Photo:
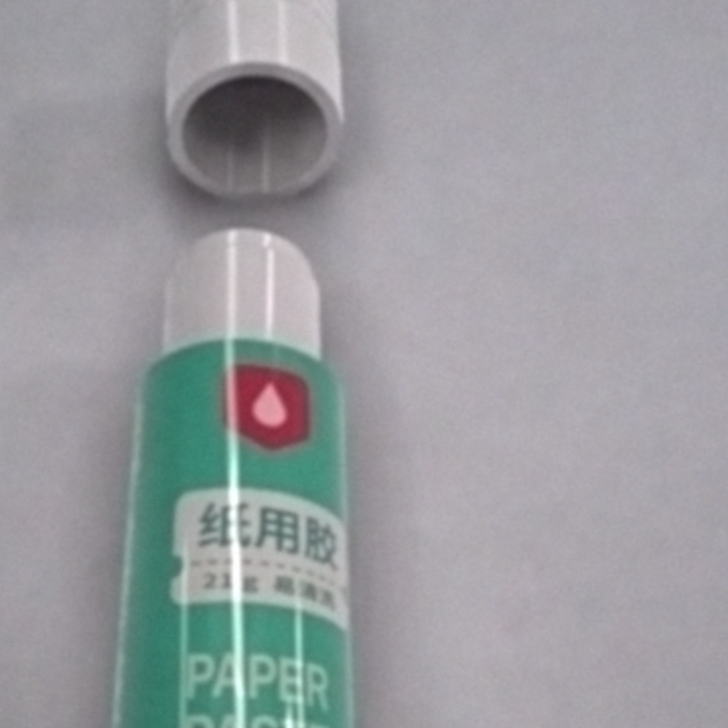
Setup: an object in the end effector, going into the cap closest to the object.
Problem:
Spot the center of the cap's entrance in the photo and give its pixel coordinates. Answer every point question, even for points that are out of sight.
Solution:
(254, 137)
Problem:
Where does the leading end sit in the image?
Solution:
(243, 277)
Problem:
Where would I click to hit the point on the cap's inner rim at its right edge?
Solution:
(328, 136)
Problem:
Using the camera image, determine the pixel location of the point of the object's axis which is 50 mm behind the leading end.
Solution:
(235, 641)
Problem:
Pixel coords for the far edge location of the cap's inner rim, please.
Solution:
(254, 192)
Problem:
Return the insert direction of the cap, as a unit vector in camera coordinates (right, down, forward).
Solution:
[-0.01, -0.92, 0.39]
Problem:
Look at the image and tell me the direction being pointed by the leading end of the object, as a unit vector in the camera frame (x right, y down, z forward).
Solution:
[0.02, -0.91, 0.41]
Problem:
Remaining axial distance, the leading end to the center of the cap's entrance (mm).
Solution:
27 mm
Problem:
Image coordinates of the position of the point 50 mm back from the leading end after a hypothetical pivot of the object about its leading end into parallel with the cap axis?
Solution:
(246, 644)
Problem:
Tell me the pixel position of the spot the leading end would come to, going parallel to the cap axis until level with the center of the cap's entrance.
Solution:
(242, 123)
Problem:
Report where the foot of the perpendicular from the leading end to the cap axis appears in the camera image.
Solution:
(256, 290)
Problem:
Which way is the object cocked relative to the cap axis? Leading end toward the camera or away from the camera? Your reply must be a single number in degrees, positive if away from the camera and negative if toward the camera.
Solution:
1.4
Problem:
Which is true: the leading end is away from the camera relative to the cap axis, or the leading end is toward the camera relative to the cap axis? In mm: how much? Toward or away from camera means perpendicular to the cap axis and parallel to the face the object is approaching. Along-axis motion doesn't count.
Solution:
toward, 3 mm
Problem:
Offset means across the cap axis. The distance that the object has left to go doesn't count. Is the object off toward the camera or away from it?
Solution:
toward
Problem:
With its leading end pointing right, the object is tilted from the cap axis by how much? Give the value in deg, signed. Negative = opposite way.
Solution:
1.4
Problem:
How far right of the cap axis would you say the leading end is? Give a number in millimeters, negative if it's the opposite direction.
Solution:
-2
